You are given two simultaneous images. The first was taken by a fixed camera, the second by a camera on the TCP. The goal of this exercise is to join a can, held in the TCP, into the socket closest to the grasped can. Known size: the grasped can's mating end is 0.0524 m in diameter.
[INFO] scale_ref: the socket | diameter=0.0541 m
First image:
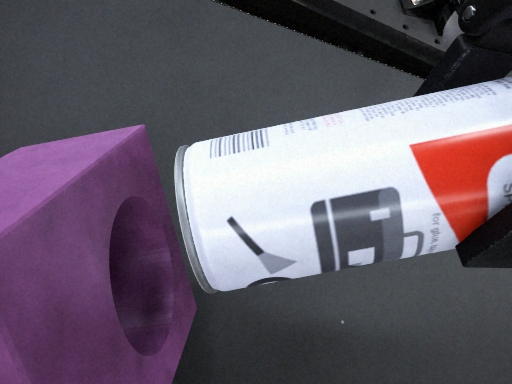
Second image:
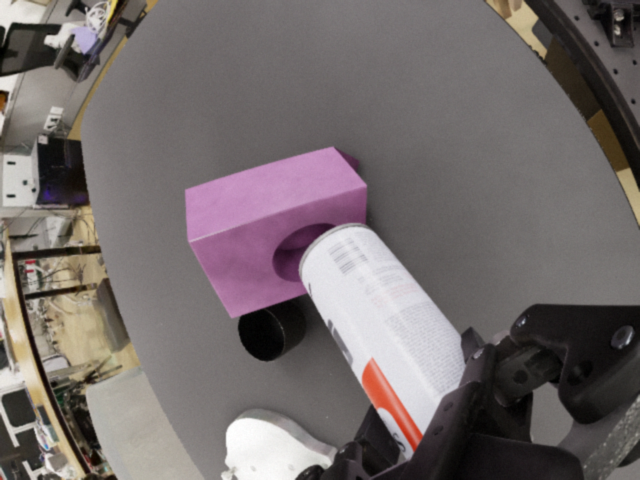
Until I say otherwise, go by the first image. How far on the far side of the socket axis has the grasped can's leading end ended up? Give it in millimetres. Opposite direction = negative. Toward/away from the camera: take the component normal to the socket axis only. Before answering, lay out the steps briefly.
The first image: leading end at (196, 219), socket at (146, 273)
The second image: leading end at (338, 257), socket at (311, 255)
Let g be the gap along the axis, d the offset away from the first image's camera, and s the offset downward in the first image
s ≈ -16.0 mm
In the first image it looks 19.1 mm out along the axis: 0.93 g + 0.38 d + 0.02 s = 19.1
In the second image it looks 13.9 mm across the axis (right is positive): 0.81 d - 0.59 s = 13.9
Solving: g = 18.6 mm, d = 5.5 mm
Final answer: 5.5
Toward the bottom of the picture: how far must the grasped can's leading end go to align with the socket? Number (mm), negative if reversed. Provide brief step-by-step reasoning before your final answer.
Leading end at (196, 219), socket at (146, 273)
Gap along the axis ≈ 18.6 mm
Pushed straight in, it lands at (146, 227)
Its miss has a component of 46.0 px toward the top of the picture
Scale that way ≈ 2.87 px/mm
Offset = 46.0 / 2.87 = 16.0 mm
Final answer: 16.0
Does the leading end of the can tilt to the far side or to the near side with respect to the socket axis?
near side
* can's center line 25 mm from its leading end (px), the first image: (266, 205)
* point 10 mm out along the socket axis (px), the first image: (174, 269)
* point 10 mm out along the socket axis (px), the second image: (316, 265)
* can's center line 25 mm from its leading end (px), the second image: (358, 286)
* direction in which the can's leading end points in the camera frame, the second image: [-0.42, -0.63, 0.65]
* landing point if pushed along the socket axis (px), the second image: (327, 236)
